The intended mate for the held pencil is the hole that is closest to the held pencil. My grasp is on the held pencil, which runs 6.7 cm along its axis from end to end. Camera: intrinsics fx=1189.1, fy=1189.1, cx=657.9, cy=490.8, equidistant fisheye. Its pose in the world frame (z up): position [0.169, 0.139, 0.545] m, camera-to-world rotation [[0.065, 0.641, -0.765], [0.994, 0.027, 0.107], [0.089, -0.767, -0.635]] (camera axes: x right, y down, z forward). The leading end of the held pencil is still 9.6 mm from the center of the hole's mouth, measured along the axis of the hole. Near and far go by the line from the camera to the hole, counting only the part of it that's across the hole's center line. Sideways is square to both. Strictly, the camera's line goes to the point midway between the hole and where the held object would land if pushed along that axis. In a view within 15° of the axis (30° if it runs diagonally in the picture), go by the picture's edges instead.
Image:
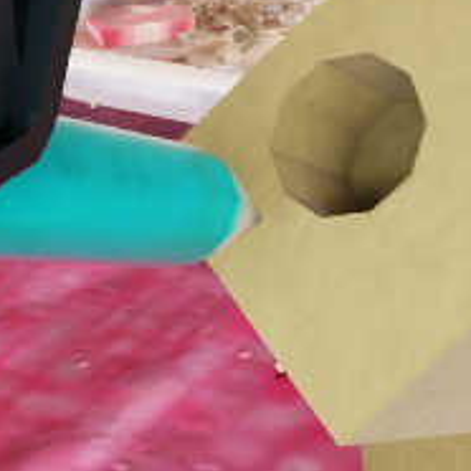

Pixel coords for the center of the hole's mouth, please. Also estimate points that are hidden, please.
[345, 134]
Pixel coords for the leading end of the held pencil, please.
[256, 219]
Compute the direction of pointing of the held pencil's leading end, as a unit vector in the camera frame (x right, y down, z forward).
[0.17, -0.14, 0.98]
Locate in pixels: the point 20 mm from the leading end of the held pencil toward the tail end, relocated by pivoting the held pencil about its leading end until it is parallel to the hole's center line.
[64, 169]
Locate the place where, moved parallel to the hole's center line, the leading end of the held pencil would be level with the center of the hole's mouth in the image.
[321, 236]
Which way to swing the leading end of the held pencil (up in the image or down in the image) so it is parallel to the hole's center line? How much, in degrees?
down, 3°
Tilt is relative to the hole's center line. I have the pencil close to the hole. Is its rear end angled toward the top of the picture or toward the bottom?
Bottom
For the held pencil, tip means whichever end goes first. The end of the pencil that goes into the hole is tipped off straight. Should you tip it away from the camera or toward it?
toward
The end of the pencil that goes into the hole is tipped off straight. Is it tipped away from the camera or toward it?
away
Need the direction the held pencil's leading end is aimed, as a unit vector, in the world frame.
[-0.82, 0.27, -0.50]
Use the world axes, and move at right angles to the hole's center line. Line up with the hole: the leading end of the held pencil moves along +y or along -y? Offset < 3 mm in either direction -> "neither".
neither
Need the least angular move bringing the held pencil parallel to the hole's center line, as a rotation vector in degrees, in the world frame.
[0, -3, -1]
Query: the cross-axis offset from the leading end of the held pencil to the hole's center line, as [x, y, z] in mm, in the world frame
[-3.9, 1.4, 6.3]
